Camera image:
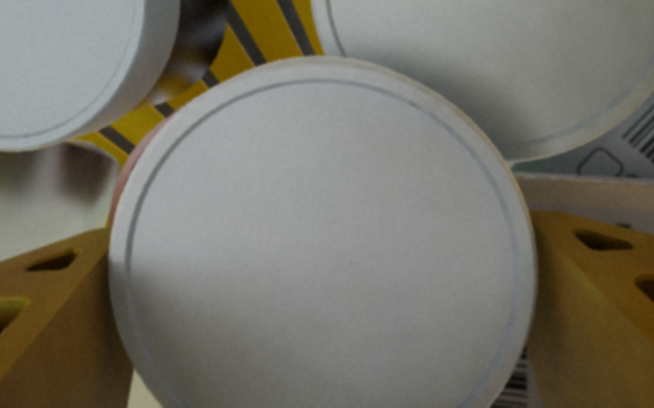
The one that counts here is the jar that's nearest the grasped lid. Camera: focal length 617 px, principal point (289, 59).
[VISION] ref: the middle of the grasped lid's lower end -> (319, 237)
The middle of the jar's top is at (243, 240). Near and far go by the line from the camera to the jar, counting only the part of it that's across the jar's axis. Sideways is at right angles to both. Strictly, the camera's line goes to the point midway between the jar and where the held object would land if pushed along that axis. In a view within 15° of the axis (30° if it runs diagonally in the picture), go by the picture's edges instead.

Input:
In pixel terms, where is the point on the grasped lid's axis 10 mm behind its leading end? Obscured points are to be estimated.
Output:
(319, 261)

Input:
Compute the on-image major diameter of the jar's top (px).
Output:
296

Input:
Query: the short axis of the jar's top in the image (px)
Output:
276

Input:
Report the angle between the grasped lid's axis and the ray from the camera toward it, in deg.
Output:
18.2

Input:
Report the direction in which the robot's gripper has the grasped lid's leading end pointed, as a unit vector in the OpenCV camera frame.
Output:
[0.05, -0.04, 1.00]

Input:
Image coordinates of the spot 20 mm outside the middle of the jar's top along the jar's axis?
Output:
(206, 289)

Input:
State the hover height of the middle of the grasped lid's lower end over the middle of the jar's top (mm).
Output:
7.8

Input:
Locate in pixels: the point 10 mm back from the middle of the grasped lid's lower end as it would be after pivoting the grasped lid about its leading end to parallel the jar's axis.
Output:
(309, 261)

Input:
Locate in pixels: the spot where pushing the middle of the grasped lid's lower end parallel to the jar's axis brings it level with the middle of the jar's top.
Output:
(325, 221)

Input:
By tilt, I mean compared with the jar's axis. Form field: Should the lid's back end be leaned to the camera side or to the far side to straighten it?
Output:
The back end should be leaned 4.3° to the far side.

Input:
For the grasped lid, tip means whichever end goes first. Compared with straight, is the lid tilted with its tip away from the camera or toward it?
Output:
It's tilted with its tip away from the camera.

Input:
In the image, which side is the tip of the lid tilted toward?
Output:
Left

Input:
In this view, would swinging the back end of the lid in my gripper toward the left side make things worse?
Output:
No

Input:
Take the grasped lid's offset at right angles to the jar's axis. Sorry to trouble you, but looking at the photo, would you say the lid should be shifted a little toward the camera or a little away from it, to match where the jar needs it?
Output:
away

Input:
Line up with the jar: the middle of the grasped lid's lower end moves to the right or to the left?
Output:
left

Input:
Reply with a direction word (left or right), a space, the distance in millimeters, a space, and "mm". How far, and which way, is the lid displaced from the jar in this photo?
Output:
right 9.9 mm
